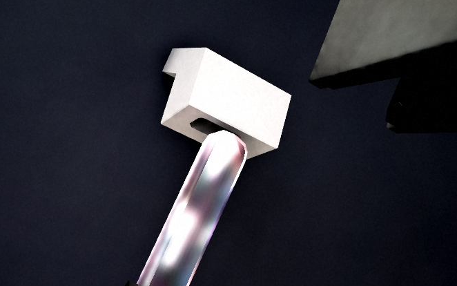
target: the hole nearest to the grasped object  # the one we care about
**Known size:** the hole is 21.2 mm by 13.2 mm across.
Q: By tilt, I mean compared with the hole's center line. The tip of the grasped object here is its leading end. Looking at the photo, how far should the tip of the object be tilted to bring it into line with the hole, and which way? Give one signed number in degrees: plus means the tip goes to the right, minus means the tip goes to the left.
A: -9°
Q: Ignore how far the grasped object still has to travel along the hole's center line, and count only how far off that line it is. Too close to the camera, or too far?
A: Too close.
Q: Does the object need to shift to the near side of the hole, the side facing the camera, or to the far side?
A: far
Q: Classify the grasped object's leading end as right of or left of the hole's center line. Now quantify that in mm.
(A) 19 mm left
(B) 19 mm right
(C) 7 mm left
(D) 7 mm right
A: D
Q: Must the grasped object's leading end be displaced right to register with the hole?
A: No
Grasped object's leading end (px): (231, 135)
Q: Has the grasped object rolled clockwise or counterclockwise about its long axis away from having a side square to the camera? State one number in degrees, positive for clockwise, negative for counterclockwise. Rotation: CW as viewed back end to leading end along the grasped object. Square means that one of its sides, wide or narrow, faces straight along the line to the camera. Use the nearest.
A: 23
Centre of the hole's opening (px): (214, 131)
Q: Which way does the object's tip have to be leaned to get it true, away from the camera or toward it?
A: Away
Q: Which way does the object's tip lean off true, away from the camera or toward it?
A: Toward
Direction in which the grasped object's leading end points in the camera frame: [0.42, -0.90, 0.14]
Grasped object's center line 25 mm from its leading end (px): (206, 190)
